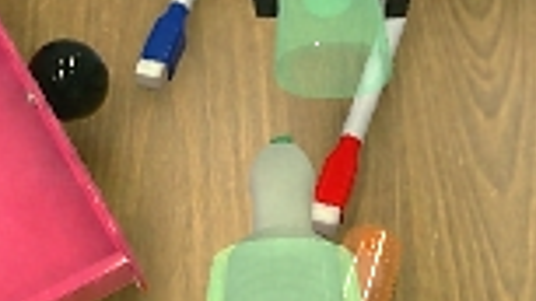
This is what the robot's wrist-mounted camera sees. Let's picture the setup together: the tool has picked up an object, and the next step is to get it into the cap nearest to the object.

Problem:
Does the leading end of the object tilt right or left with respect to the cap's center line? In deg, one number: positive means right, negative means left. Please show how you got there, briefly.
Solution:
Leading end at [281, 135]
30 mm back along its center line: [282, 250]
If it were straight, that would be at [284, 252]
The difference has a component of 0.9 px left
At about 5.56 px/mm, that's 0.9 / 5.56 = 0.2 mm
Its tail end leans asin(0.2 / 30) = 0° that way
Answer: 0
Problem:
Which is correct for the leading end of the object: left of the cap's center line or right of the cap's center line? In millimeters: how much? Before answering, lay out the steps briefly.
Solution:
Leading end at [281, 135], cap at [333, 71]
Gap along the axis ≈ 17.6 mm
Pushed straight in, it lands at [280, 78]
Its miss has a component of 53.7 px left
Scale that way ≈ 4.72 px/mm
Offset = 53.7 / 4.72 = 11.4 mm
Answer: left, 11.4 mm
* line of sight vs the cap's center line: 40°
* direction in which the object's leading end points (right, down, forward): [-0.01, -0.79, 0.61]
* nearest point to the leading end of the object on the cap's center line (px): [338, 129]
